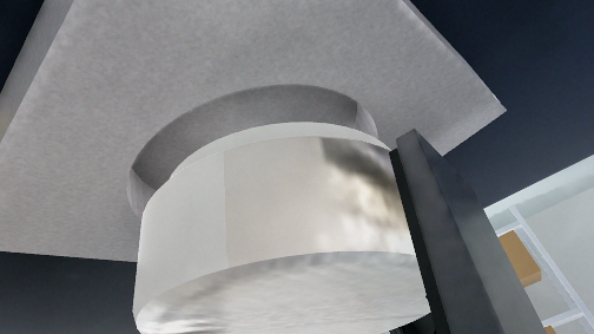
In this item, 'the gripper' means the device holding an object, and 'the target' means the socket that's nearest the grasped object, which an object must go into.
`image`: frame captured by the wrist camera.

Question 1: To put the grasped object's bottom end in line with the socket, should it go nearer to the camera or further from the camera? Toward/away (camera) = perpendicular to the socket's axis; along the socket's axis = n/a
Further

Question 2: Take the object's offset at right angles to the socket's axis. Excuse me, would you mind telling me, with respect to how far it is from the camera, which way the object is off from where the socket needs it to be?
Too near the camera

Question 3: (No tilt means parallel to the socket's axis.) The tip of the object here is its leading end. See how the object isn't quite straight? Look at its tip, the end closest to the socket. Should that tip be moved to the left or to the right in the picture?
Left

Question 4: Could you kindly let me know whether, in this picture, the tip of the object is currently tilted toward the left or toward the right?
The tip is tilted toward the right.

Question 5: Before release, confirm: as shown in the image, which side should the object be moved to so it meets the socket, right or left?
Left

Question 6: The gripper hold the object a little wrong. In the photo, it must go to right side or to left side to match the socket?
Left side
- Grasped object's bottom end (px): (285, 201)
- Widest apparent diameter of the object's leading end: 238 px
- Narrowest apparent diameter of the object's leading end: 126 px
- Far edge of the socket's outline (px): (279, 233)
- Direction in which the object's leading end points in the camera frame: [-0.12, -0.81, 0.57]
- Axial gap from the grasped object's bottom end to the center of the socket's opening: 11 mm
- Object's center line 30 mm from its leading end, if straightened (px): (322, 311)
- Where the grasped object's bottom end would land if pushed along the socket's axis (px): (275, 168)
